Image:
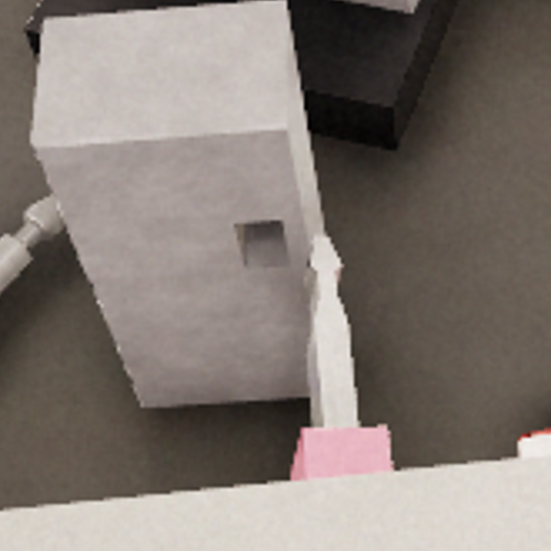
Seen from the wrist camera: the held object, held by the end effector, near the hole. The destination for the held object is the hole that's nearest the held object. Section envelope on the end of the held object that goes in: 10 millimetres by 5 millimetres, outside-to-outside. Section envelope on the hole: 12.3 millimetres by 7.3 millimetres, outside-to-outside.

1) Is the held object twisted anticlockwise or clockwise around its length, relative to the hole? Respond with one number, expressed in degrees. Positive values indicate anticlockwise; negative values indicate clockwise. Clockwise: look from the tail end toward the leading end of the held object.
-13
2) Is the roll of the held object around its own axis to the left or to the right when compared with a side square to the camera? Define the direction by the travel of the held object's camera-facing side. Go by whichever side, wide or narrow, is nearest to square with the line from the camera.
right
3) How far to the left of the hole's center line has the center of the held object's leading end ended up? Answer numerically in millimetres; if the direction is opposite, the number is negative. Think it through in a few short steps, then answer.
Leading end at (318, 247), hole at (263, 245)
Gap along the axis ≈ 0.5 mm
Pushed straight in, it lands at (318, 244)
Its miss has a component of 55.1 px to the right
Scale that way ≈ 6.47 px/mm
Offset = 55.1 / 6.47 = 8.5 mm
So: -8.5
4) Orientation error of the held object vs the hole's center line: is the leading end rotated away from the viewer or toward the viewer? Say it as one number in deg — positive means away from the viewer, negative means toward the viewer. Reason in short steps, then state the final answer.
Leading end at (318, 247)
30 mm back along its center line: (334, 419)
If it were straight, that would be at (322, 418)
The difference has a component of 1.7 px away from the viewer
At about 3.31 px/mm, that's 1.7 / 3.31 = 0.5 mm
Its tail end leans asin(0.5 / 30) = 1° that way, so its leading end points toward the viewer
So: -1
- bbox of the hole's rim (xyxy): [233, 219, 291, 269]
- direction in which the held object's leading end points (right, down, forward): [-0.08, -0.86, 0.50]
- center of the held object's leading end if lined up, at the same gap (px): (263, 248)
